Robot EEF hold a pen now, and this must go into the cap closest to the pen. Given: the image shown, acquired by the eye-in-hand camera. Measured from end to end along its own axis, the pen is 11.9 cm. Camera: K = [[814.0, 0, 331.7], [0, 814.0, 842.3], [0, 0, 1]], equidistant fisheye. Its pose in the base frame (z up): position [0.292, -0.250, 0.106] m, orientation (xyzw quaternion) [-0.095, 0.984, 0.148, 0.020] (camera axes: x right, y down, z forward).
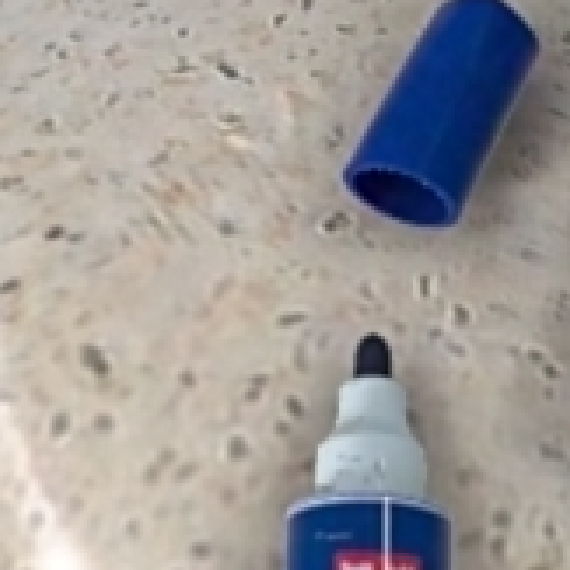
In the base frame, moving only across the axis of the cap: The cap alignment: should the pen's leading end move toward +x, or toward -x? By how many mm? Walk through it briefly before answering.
Move to the right ≈ -4.2 mm, along [-0.96, 0.20, -0.17]
Move further from the camera ≈ 0.9 mm, along [0.17, -0.03, -0.99]
x: -4.2 × -0.96 + 0.9 × 0.17 = 4.2 mm
=> +x, 4.2 mm

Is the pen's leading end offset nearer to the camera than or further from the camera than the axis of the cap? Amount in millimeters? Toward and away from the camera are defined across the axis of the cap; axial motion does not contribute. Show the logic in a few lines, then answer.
Leading end at x=373, y=334, cap at x=400, y=197
Gap along the axis ≈ 19.6 mm
Pushed straight in, it lands at x=433, y=207
Its miss has a component of 3.1 px nearer to the camera
Scale that way ≈ 3.43 px/mm
Offset = 3.1 / 3.43 = 0.9 mm
=> nearer, 0.9 mm

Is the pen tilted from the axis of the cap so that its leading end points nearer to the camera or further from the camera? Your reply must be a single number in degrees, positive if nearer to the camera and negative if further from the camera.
-15

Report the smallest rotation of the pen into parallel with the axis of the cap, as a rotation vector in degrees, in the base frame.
[-11, 2, -21]

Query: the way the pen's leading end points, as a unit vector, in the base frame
[0.16, -0.97, -0.19]
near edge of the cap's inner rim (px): x=409, y=176
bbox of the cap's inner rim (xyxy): [353, 168, 448, 223]
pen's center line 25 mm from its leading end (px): x=369, y=526
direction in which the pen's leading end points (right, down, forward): [0.03, -0.99, -0.10]
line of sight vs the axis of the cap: 63 degrees
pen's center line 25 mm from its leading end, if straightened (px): x=292, y=519
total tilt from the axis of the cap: 24 degrees
